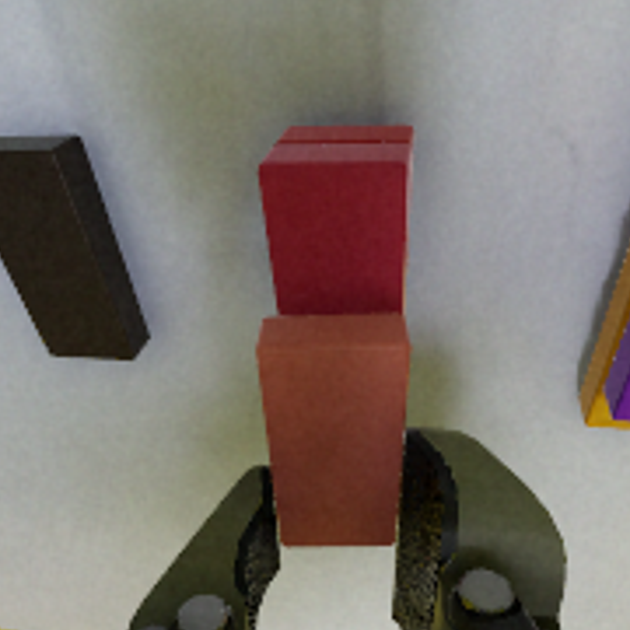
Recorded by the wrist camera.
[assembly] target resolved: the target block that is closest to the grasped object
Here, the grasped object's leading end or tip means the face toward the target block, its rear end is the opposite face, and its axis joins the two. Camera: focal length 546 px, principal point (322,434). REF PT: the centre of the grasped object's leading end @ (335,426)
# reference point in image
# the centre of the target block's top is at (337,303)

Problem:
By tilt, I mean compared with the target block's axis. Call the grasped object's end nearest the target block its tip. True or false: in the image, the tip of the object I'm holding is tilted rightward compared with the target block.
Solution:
False

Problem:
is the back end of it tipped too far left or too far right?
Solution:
right

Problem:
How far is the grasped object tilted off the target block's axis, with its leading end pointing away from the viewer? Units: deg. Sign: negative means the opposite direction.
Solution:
+7

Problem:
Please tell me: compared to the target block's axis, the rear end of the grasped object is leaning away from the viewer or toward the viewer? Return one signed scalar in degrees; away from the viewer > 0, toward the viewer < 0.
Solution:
-7

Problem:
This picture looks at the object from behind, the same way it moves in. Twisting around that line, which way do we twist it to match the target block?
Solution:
Counterclockwise.

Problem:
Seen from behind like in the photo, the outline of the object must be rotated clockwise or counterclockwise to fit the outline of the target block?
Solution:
counterclockwise
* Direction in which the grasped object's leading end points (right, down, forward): [0.01, -0.64, 0.77]

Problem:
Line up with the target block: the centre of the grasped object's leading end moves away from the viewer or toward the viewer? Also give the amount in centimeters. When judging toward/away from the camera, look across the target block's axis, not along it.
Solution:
Toward, 2.33 cm

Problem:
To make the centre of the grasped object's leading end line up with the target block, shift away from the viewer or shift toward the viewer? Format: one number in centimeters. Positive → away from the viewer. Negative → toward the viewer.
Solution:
-2.33
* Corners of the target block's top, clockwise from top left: (253,163), (409,161), (399,408), (288,400)
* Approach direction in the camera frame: [0.18, -0.69, 0.70]
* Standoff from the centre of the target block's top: 1.47 cm
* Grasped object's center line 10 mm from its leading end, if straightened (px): (327,457)
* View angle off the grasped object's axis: 39 deg

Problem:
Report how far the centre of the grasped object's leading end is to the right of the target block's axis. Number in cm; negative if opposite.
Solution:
+0.69

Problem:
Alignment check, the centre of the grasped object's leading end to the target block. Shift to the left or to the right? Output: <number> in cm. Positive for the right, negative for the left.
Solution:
-0.69
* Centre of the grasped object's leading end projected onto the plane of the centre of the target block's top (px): (344,387)
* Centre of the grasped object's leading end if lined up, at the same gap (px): (325,341)
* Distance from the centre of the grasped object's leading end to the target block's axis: 2.43 cm
